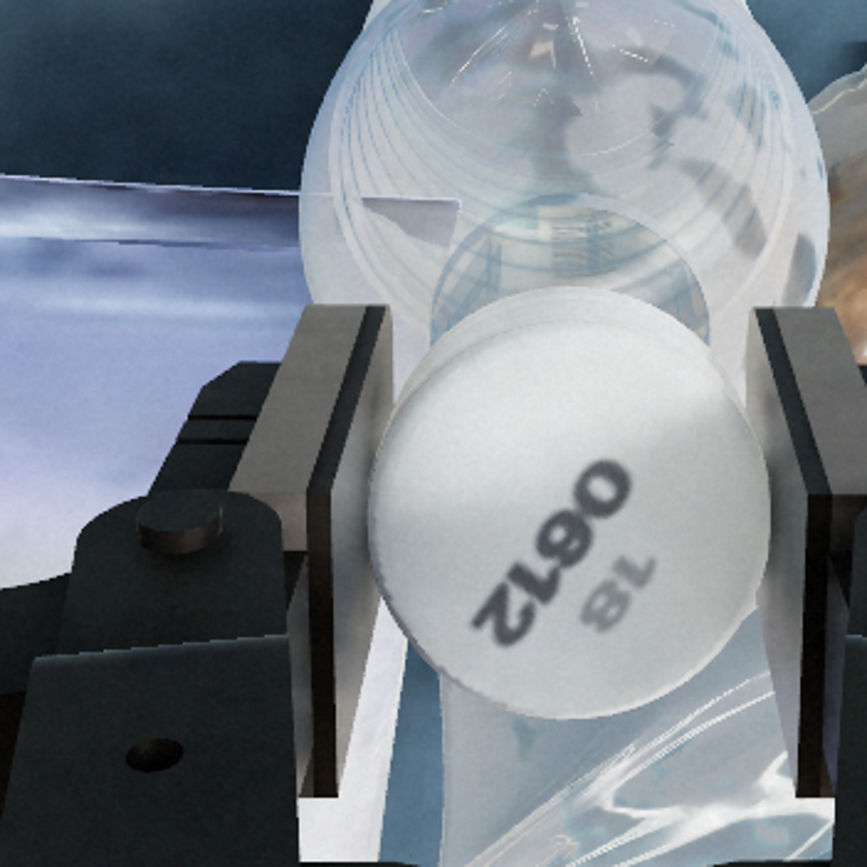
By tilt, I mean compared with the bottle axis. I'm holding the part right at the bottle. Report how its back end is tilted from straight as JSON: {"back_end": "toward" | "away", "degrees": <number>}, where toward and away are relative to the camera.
{"back_end": "toward", "degrees": 12}
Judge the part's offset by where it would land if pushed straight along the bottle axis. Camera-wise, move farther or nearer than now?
Nearer
